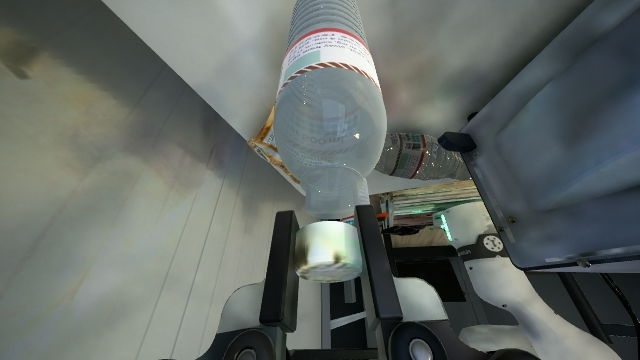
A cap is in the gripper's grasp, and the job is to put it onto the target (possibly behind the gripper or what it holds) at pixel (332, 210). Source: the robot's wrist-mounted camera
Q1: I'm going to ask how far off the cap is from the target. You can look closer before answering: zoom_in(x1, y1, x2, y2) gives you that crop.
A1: zoom_in(290, 180, 400, 290)
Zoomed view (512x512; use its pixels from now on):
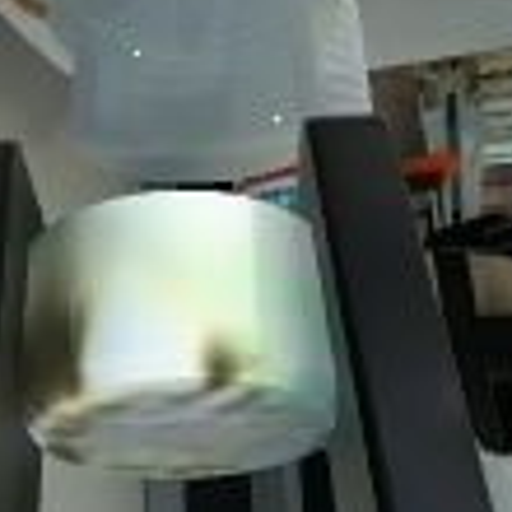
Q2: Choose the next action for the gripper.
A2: Tilt the cap's tail end 12° away from the viewer, pivoting on its leading end. Move the cap 2 mm to the right and 2 mm toward the viewer. Then slide it straight on.
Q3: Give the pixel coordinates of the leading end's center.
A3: (176, 268)
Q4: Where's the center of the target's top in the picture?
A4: (196, 140)
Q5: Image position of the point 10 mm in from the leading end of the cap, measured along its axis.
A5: (181, 382)
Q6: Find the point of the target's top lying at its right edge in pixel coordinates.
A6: (324, 138)
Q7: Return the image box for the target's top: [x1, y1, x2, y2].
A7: [70, 86, 324, 183]
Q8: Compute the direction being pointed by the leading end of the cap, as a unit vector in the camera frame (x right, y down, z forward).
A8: [-0.01, -0.73, 0.68]
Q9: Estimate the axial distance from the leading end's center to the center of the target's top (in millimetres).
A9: 12
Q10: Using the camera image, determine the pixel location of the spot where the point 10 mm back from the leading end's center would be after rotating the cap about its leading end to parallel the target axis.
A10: (178, 388)
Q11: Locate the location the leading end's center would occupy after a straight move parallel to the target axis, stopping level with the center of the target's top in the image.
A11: (173, 147)
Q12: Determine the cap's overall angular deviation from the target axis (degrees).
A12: 12
